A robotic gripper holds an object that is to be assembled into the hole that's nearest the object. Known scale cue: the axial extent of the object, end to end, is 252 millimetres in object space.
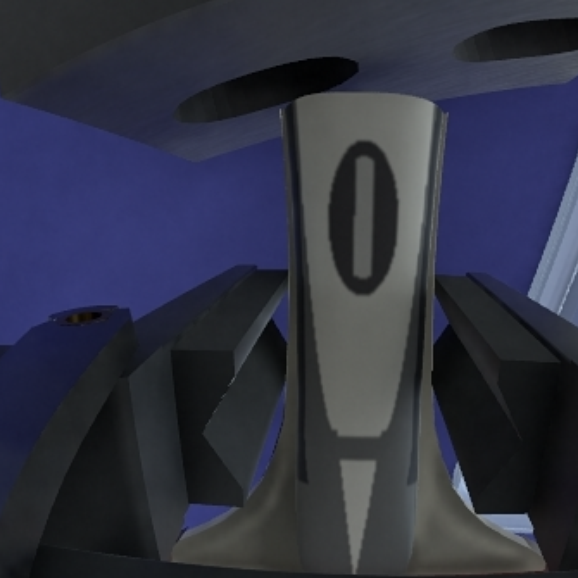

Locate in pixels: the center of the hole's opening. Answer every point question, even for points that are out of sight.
(265, 91)

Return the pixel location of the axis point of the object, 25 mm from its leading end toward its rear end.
(362, 224)

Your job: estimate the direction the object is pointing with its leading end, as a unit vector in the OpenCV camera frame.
[0.02, -0.99, -0.15]

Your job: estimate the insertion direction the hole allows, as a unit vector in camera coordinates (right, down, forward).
[-0.25, -0.92, -0.30]

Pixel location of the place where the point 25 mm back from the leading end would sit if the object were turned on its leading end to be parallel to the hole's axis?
(392, 222)

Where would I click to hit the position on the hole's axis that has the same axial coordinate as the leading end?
(275, 129)

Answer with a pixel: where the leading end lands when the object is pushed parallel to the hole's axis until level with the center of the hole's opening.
(353, 75)

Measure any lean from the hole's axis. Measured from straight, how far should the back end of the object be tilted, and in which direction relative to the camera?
10°, away from the camera

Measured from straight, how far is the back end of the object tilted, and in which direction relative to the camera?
10°, toward the camera

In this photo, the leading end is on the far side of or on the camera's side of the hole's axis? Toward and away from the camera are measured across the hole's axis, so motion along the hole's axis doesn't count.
far side

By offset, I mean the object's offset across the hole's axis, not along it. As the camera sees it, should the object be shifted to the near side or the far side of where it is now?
the near side

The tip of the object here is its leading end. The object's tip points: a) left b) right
b
